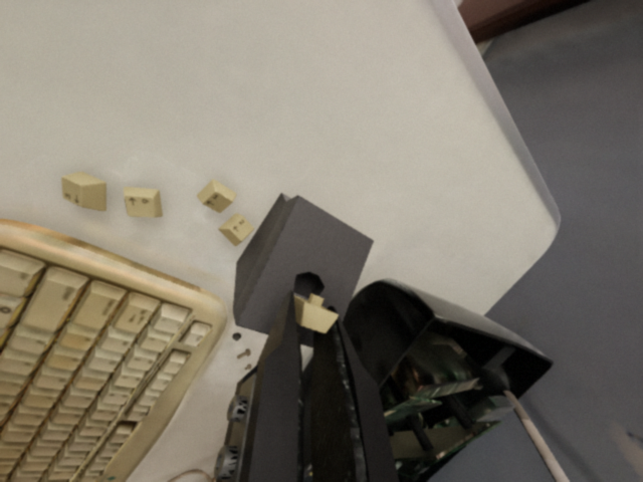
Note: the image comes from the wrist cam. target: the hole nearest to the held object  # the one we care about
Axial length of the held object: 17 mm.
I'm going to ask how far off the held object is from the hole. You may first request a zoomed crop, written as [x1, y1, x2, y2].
[250, 250, 360, 360]
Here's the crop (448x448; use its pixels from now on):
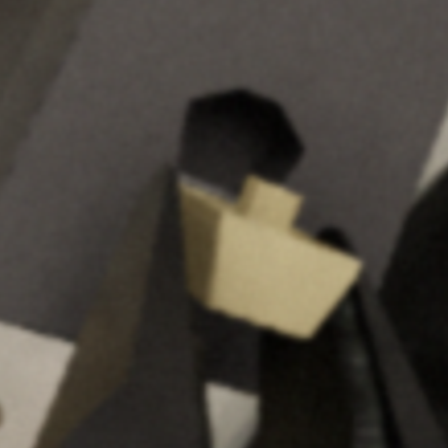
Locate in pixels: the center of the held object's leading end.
x=223, y=222
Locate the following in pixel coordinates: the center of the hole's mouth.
x=240, y=145
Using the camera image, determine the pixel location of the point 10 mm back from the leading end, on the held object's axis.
x=258, y=246
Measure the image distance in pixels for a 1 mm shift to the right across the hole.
7.0
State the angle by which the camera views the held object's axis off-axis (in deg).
26.6°
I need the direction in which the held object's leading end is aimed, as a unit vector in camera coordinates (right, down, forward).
[-0.44, 0.01, 0.90]
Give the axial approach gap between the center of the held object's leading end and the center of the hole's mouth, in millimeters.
13.9 mm
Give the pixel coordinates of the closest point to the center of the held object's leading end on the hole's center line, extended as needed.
x=284, y=167
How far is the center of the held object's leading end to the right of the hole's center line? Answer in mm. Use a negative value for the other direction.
-7.8
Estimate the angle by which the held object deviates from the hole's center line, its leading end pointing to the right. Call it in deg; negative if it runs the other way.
-0.8
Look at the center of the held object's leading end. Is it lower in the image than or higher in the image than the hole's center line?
lower
